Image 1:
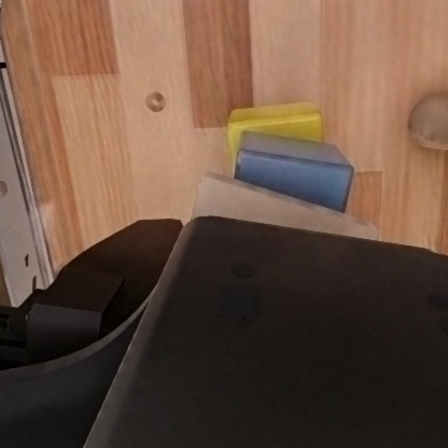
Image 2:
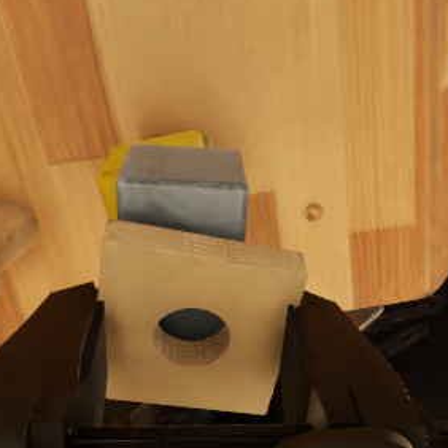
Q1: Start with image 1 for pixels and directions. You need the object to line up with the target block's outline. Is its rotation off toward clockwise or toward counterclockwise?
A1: It's off toward clockwise.

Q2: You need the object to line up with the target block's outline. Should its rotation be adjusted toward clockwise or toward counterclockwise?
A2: It should be adjusted toward counterclockwise.

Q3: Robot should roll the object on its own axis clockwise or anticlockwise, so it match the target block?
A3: anticlockwise

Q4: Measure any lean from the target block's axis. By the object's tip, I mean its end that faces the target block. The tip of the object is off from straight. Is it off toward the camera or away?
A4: away

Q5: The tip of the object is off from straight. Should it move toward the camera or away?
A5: toward

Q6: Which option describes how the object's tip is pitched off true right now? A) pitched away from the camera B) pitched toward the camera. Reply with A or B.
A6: A

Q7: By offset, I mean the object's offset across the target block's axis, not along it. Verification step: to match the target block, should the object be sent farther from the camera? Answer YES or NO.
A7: YES

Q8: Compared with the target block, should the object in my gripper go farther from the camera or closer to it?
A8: It should go farther from the camera.

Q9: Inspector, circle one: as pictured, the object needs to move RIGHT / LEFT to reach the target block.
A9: Right
